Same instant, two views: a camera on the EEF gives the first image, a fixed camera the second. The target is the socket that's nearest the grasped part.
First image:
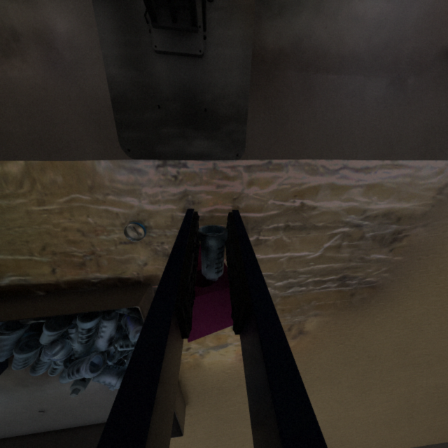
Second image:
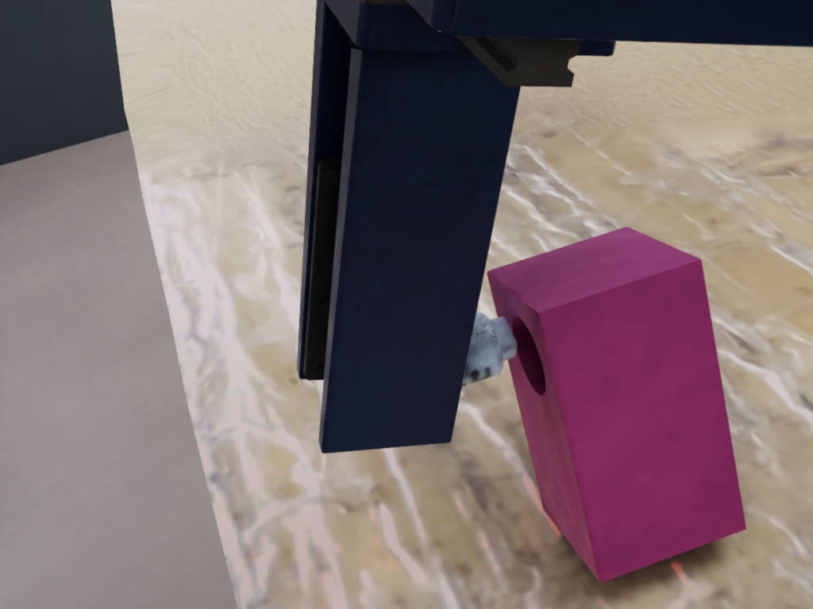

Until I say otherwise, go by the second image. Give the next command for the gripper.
Shift the grasped part 5.2 mm toward the bottom of the picture and 3.1 mm to the near side. Then guide it straight in.
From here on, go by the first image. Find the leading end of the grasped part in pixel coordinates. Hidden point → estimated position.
[212, 277]
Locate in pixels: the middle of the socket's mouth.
[204, 277]
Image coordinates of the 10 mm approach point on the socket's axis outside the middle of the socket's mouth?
[203, 264]
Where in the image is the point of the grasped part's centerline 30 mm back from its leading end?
[212, 235]
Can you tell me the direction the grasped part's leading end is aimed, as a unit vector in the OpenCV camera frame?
[-0.03, 0.94, 0.33]
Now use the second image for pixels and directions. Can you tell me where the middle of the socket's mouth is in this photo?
[528, 356]
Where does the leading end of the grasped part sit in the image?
[510, 335]
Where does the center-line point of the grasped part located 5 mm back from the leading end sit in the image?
[488, 343]
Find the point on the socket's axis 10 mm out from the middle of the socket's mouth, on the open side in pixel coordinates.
[483, 371]
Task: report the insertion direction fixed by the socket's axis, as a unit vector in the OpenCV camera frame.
[0.94, -0.30, 0.14]
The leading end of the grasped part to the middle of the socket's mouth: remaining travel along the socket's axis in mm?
1.5 mm
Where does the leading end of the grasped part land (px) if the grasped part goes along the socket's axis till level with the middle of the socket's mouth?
[517, 333]
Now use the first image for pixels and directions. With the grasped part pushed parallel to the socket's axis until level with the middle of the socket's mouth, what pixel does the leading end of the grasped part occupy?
[212, 279]
